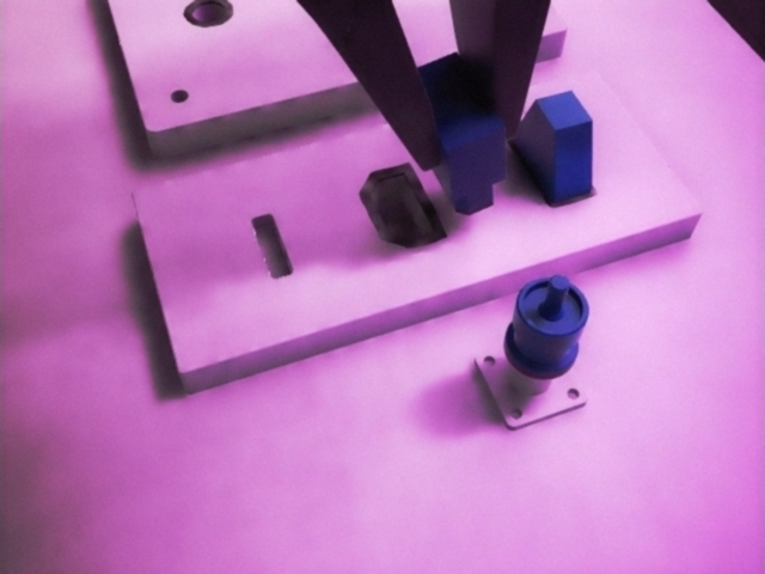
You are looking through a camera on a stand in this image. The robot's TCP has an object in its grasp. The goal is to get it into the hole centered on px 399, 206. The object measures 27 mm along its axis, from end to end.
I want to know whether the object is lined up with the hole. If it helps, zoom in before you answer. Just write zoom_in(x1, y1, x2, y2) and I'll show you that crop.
zoom_in(360, 0, 670, 310)
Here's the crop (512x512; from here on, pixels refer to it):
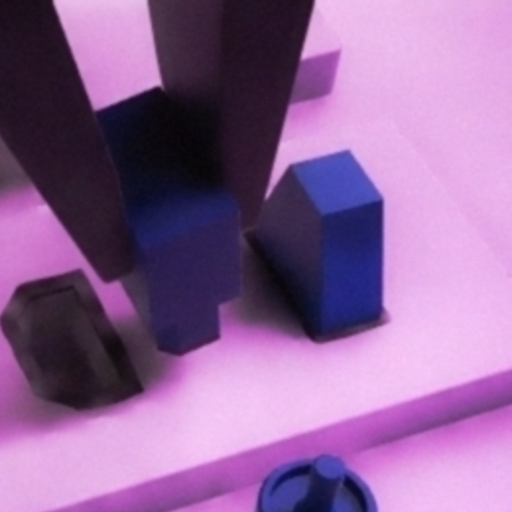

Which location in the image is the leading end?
[165, 303]

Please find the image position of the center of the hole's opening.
[64, 341]

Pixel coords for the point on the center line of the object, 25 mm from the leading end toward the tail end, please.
[152, 174]

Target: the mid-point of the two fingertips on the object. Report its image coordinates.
[173, 233]

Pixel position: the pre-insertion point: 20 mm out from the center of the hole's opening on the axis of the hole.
[67, 233]

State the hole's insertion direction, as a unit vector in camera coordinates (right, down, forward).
[0.00, 0.57, 0.82]

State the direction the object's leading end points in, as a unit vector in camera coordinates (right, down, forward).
[0.14, 0.48, 0.87]

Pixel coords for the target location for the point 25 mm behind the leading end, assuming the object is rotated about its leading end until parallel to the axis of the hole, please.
[182, 156]

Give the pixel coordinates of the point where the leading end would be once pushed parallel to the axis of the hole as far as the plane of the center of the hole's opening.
[162, 332]

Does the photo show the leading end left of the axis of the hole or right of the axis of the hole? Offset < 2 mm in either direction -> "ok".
Right

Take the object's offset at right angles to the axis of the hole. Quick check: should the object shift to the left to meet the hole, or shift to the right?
It should shift to the left.

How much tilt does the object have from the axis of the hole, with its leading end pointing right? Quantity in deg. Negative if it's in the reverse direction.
+8

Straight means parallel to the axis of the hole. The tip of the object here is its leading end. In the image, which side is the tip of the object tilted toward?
Right

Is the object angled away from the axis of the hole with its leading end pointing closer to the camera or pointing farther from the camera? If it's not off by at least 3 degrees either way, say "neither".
Farther

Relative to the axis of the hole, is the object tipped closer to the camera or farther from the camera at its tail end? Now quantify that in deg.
Closer, 7 degrees

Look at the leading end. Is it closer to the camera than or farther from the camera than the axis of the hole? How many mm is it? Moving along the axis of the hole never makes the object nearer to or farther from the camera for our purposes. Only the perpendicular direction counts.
Farther, 3 mm

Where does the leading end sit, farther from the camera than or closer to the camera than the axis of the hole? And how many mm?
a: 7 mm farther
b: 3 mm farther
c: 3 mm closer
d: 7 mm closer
b
